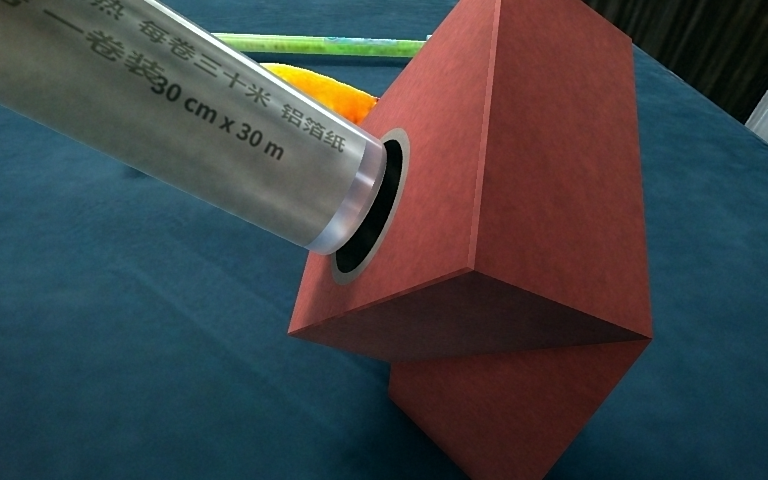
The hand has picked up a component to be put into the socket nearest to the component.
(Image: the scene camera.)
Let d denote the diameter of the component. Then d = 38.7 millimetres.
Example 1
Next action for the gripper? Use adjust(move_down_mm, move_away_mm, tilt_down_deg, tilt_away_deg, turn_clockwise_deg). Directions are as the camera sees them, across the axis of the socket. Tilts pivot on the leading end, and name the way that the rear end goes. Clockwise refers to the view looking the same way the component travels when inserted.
adjust(0.1, -3.9, 6, 1, 0)
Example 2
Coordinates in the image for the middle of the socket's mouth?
(365, 205)
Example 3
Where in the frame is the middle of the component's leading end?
(353, 200)
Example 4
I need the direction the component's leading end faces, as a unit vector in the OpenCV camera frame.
[0.82, 0.43, 0.39]
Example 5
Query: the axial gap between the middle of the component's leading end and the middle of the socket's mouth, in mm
3.0
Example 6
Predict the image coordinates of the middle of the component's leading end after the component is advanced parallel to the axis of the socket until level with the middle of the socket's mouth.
(362, 203)
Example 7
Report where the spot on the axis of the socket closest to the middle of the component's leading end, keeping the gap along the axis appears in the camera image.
(356, 201)
